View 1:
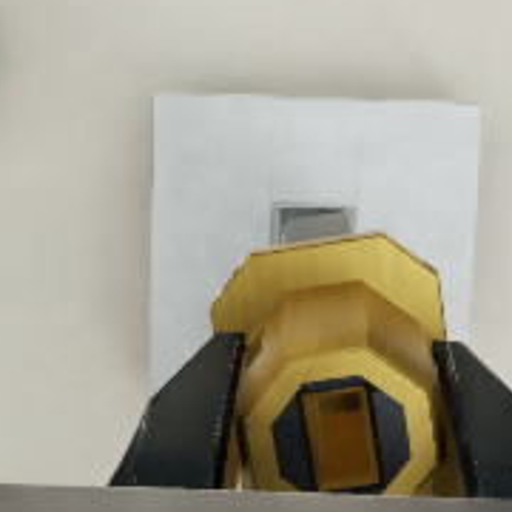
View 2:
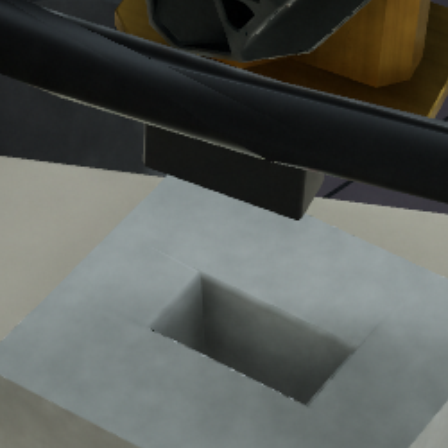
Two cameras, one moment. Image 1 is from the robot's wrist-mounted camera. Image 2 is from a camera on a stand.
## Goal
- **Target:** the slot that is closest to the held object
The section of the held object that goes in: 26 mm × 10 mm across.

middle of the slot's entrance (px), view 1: [311, 291]
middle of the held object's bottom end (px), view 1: [329, 299]
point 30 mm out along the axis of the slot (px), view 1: [311, 324]
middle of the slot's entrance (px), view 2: [251, 337]
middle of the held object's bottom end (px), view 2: [232, 175]
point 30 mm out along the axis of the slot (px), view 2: [245, 201]
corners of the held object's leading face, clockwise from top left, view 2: [168, 126], [325, 182], [299, 226], [140, 169]
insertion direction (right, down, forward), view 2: [0.00, 0.67, 0.74]
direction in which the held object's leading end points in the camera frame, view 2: [-0.08, 0.64, 0.77]
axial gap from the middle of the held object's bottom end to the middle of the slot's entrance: 31.1 mm
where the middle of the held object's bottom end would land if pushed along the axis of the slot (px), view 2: [239, 316]
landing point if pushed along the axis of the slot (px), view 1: [326, 268]
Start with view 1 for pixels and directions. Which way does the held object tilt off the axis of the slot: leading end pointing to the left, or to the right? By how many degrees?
left, 0.2°
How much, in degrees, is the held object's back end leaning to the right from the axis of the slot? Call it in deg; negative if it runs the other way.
+0.2
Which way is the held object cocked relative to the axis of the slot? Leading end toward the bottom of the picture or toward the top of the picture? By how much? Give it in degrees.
up, 5.2°
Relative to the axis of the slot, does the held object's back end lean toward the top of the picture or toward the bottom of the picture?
down
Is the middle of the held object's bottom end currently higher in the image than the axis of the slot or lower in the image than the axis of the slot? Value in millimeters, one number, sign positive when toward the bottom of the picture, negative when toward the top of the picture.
-4.0
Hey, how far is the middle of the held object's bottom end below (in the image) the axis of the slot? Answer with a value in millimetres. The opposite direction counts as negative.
-4.0
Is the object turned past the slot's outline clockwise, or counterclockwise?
counterclockwise
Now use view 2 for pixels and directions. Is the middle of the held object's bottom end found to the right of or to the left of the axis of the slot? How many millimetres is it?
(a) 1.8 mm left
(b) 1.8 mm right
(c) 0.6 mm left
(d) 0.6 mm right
a
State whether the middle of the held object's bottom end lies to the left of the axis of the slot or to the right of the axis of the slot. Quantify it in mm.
left, 1.8 mm
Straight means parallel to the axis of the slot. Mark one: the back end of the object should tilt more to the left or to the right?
left
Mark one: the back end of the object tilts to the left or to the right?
right
